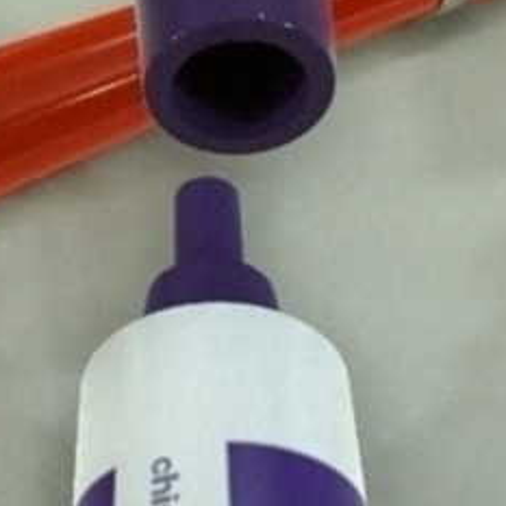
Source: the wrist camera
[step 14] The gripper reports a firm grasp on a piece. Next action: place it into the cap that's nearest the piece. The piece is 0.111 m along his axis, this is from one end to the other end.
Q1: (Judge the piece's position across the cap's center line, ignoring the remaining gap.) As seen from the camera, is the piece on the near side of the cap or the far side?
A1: far
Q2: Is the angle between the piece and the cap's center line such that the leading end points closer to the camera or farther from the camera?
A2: farther
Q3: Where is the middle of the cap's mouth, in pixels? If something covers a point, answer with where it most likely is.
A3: (239, 92)
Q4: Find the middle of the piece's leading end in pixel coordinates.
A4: (206, 182)
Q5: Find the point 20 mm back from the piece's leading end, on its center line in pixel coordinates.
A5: (214, 400)
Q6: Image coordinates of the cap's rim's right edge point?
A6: (309, 87)
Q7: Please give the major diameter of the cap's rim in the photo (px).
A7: 139 px
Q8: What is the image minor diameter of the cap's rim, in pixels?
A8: 99 px
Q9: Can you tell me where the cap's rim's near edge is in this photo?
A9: (237, 40)
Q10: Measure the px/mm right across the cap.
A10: 12.4
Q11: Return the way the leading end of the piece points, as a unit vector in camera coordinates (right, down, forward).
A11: [-0.01, -0.61, 0.79]
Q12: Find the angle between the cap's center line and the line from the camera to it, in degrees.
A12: 44 deg
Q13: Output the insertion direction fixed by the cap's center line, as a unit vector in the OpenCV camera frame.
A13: [-0.02, -0.69, 0.73]
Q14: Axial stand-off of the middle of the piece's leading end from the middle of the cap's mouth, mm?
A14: 7.8 mm
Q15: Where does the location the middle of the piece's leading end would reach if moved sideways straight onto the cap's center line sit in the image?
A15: (245, 163)
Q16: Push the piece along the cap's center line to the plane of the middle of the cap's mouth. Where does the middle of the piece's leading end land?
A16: (203, 110)
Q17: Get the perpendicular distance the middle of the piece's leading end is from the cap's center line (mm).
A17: 3.6 mm
